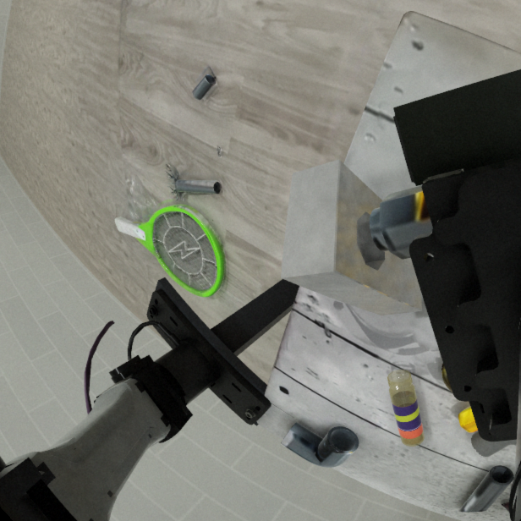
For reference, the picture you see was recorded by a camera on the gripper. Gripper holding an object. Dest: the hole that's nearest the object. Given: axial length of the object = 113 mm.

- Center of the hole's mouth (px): (371, 241)
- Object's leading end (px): (380, 230)
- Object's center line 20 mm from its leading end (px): (418, 221)
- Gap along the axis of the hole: 15 mm
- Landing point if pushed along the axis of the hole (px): (352, 235)
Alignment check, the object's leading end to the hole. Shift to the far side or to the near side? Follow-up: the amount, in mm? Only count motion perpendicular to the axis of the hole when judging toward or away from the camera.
Far side, 20 mm
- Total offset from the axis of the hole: 21 mm
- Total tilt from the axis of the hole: 1°
